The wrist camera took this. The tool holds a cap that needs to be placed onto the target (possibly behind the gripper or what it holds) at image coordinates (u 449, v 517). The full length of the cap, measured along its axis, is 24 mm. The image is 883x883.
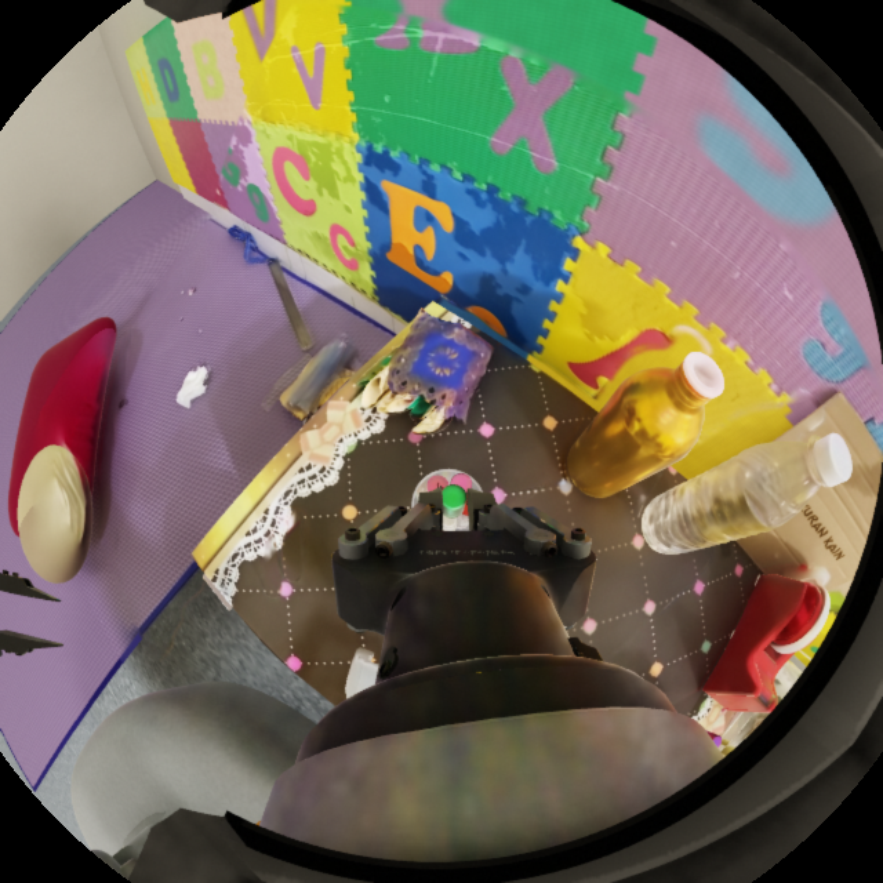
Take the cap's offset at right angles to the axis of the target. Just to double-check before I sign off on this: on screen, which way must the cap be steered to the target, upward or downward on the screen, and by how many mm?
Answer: Downward, 1.8 mm

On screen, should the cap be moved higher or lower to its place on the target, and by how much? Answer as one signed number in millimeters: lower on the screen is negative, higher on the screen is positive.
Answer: -1.8 mm

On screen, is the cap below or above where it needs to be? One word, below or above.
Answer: above

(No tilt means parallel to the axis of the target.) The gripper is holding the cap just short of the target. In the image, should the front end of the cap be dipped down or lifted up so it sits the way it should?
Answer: up

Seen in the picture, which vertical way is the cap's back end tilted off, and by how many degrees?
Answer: Up, 4°

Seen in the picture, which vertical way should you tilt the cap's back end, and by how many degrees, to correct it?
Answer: Down, 4°
